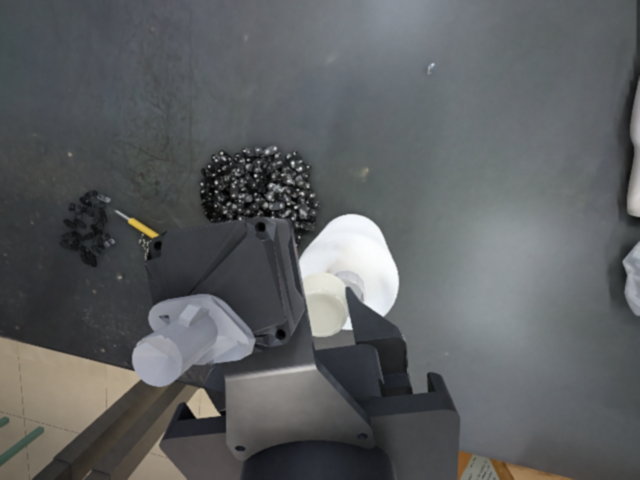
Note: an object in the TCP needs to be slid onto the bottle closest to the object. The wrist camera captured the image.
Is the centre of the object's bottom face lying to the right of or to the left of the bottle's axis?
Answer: Left
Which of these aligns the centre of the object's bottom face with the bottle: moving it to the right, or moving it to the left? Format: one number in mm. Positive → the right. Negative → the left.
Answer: 17.7
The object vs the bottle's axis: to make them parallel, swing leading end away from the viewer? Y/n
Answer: Yes
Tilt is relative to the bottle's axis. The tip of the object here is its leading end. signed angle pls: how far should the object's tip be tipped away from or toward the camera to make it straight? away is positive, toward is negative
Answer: +5°
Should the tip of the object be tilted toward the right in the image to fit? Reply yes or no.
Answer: yes
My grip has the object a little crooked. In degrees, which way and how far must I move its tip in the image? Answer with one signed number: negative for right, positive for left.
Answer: -6°
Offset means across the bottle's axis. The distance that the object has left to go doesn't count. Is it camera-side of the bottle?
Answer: Yes.
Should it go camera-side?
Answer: No.
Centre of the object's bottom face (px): (321, 296)
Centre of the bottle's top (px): (345, 298)
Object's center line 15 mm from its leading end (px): (320, 306)
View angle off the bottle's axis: 23°
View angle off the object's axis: 29°
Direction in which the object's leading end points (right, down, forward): [0.05, -0.29, 0.95]
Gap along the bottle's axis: 10.1 mm
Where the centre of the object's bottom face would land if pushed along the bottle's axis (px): (323, 291)
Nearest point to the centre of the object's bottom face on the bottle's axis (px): (344, 303)
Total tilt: 8°
